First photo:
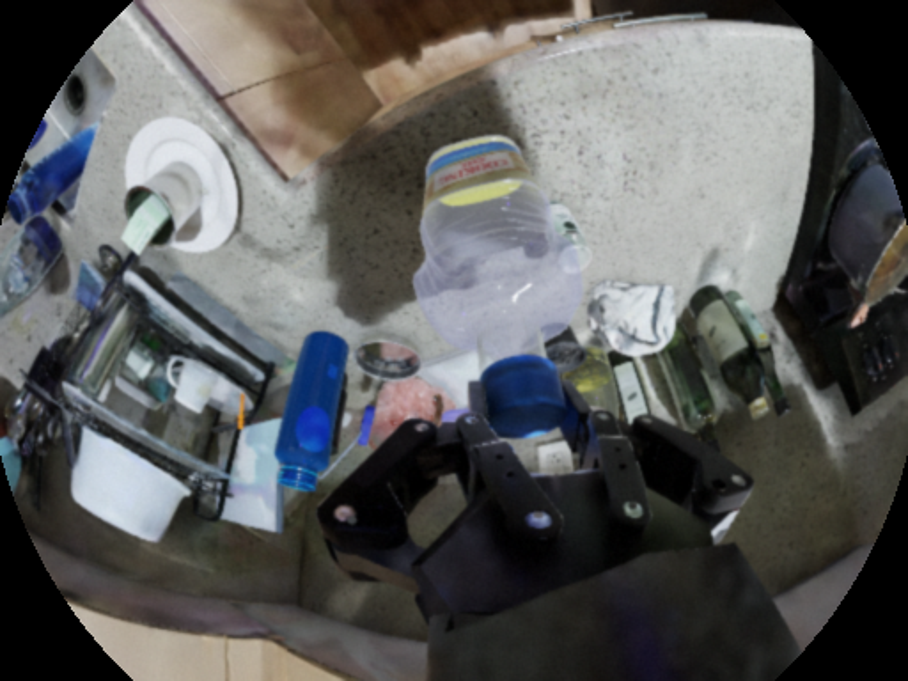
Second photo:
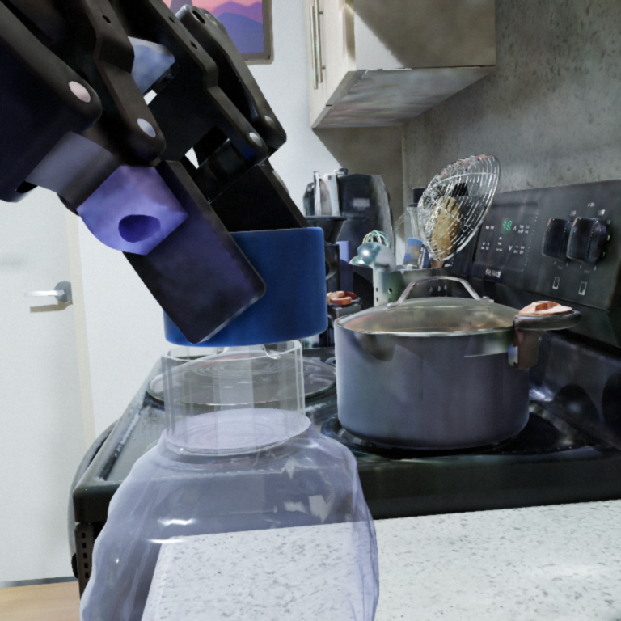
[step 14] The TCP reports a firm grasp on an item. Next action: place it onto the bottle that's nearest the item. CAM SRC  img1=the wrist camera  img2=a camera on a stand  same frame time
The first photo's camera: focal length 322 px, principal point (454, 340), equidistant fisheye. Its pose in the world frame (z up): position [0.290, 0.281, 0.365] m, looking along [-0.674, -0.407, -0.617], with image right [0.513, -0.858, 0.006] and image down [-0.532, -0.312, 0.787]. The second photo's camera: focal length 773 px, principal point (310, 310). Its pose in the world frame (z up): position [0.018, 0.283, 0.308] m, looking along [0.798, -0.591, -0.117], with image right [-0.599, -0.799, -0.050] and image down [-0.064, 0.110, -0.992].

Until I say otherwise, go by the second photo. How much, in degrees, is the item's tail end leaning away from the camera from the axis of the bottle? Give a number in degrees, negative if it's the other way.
1
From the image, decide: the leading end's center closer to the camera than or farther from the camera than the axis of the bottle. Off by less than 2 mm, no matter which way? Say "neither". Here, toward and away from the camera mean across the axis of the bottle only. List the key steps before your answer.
The second photo: leading end at (247, 335), bottle at (231, 348)
The first photo: leading end at (518, 377), bottle at (513, 369)
Let g be the gap along the axis, d the offset away from the second photo's camera, and s the offset to the right in the second photo
s ≈ 4.1 mm
In the second photo it looks 3.1 mm out along the axis: 0.99 g + 0.16 d = 3.1
In the first photo it looks 2.1 mm across the axis (right is positive): 0.96 d + 0.26 s = 2.1
Solving: g = 3.0 mm, d = 1.1 mm
Final answer: neither
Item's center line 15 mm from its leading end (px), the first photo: (522, 402)
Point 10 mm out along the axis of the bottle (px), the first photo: (515, 385)
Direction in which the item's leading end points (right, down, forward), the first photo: [-0.02, -0.78, 0.62]
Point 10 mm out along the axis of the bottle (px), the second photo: (229, 309)
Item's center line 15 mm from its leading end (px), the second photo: (243, 277)
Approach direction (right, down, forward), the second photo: [0.05, 0.99, 0.12]
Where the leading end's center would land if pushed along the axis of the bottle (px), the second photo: (247, 346)
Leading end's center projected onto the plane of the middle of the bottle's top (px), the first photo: (517, 372)
